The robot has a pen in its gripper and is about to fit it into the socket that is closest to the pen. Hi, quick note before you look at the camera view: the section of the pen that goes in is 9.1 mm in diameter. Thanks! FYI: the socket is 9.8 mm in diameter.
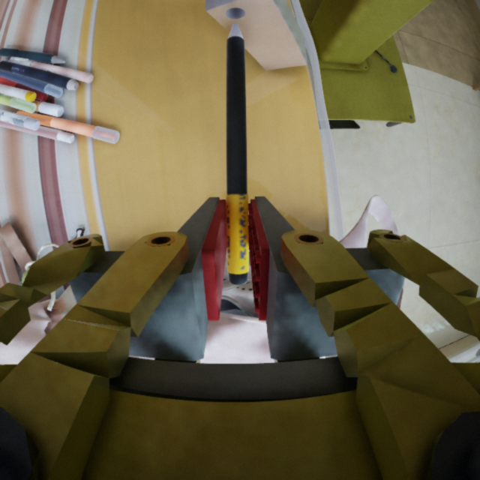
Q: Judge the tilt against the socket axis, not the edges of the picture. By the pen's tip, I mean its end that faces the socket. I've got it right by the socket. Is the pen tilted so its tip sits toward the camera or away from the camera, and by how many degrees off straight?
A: Tip away from the camera, 4°

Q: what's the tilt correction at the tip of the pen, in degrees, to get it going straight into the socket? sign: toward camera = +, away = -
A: +4°

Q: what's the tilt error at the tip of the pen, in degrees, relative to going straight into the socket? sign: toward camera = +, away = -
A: -4°

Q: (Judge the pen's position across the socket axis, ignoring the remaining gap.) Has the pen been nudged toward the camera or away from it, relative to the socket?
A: Away from it
